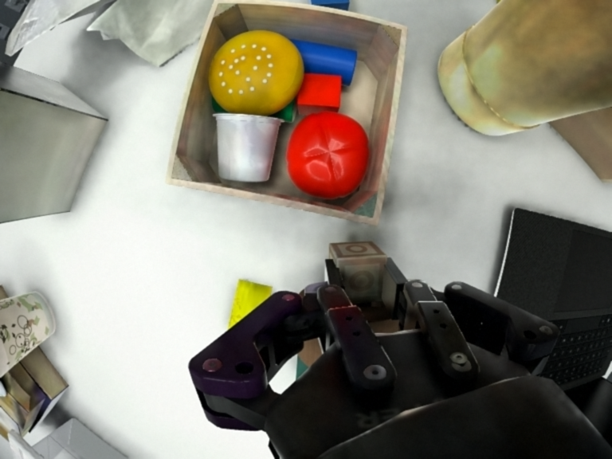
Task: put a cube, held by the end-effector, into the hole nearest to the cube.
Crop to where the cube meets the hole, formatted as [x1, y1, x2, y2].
[310, 230, 410, 330]
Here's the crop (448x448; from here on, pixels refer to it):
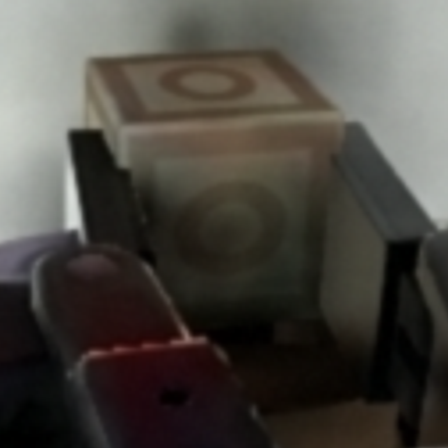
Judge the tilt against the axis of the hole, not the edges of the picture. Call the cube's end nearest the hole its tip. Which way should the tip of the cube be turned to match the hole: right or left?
Left
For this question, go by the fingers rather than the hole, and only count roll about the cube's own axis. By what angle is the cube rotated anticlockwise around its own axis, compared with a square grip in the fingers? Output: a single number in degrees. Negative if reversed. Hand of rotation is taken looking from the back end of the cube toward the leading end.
4
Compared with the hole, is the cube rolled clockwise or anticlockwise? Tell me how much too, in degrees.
anticlockwise, 7°
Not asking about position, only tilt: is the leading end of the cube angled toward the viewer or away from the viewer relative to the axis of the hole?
away
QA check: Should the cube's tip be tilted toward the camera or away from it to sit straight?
The tip should be tilted 7° toward the camera.
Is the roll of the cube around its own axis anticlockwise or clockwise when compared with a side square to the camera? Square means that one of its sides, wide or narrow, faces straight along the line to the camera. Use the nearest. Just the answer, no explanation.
anticlockwise
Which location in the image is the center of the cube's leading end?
(199, 280)
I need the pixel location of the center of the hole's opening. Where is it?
(194, 300)
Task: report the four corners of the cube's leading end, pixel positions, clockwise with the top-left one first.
(82, 243), (269, 229), (330, 319), (115, 339)
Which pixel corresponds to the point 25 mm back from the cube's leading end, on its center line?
(206, 111)
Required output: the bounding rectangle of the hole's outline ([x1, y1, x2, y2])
[84, 262, 319, 343]
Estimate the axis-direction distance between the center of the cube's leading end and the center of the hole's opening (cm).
0.32 cm
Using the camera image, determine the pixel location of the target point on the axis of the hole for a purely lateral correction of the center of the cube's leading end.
(195, 279)
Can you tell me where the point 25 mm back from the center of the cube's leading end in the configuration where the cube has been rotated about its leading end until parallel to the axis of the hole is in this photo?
(211, 105)
